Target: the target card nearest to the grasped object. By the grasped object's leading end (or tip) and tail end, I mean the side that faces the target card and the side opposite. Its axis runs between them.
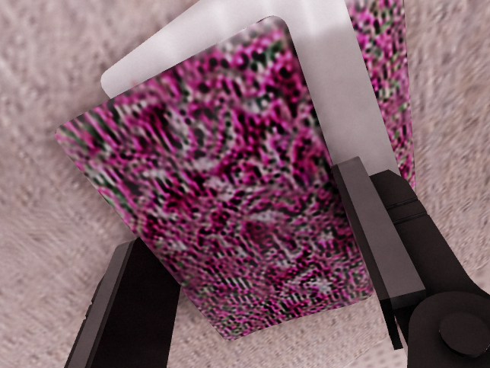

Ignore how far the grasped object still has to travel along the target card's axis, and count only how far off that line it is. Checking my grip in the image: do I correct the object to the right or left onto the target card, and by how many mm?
Right, 17.5 mm
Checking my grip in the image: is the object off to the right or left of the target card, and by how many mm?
Left, 17.5 mm
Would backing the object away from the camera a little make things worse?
Yes
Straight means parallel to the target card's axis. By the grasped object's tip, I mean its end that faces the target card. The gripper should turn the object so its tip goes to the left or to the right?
So the tip goes to the left.
